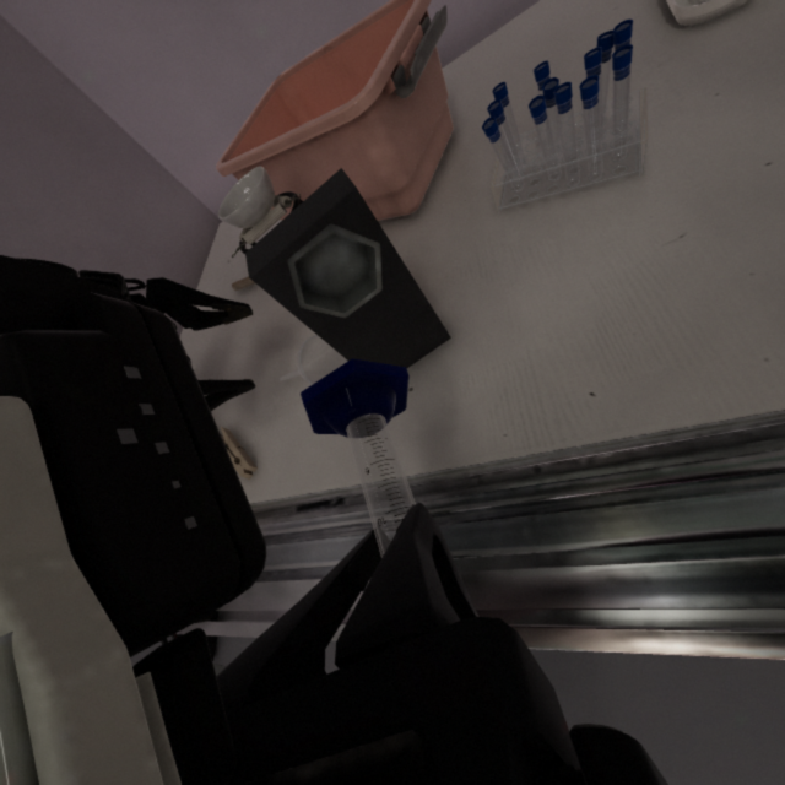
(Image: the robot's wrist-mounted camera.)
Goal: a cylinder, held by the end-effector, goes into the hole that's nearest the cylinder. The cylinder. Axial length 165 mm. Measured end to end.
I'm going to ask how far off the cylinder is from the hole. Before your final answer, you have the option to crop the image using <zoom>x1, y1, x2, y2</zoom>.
<zoom>90, 130, 510, 550</zoom>
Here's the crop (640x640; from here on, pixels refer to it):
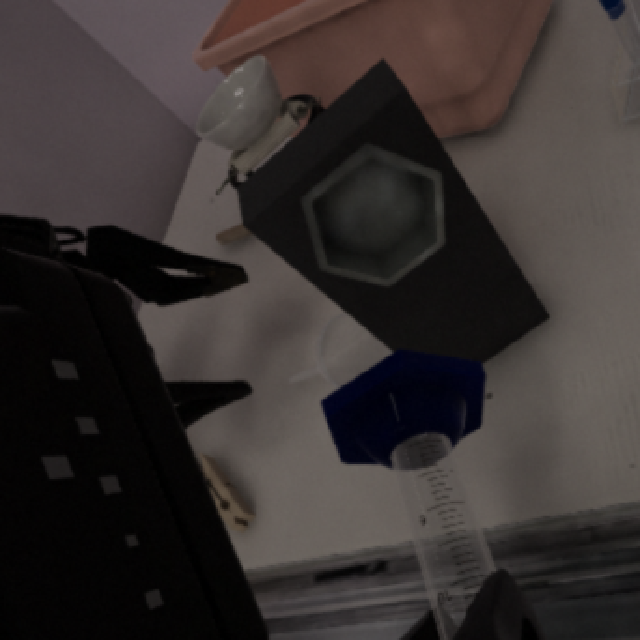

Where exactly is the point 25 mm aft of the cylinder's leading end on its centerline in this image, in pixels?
(427, 472)

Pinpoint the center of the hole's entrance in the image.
(379, 223)

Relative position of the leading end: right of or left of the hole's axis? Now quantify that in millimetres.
18 mm left

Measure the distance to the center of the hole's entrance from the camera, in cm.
25.4 cm

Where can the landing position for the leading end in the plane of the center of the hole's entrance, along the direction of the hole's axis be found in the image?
(341, 234)

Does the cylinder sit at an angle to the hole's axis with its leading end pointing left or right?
right

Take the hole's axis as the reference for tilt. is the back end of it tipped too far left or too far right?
left

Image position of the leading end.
(407, 408)

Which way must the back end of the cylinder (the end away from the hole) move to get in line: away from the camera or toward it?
Toward it

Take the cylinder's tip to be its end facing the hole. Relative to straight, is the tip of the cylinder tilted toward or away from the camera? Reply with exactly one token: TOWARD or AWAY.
TOWARD
